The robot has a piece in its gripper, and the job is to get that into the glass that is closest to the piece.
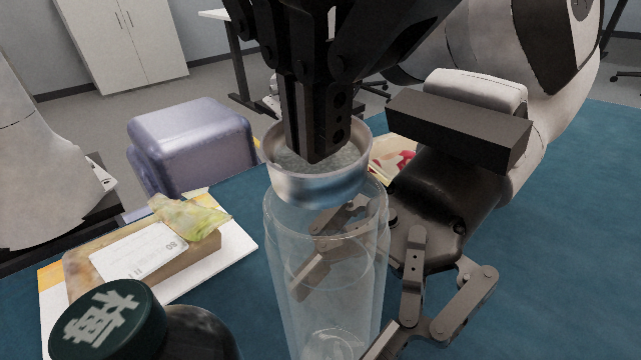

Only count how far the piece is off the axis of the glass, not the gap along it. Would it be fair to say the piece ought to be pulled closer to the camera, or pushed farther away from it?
pulled
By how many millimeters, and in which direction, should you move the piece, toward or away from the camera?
7.7 mm toward the camera
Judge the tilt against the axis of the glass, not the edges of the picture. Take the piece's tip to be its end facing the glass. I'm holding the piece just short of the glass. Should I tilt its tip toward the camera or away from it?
Toward the camera.
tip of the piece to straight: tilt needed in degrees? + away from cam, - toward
-8°
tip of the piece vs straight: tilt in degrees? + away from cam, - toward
+8°
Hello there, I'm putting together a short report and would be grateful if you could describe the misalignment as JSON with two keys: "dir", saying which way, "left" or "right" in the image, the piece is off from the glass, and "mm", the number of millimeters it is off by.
{"dir": "left", "mm": 2.3}
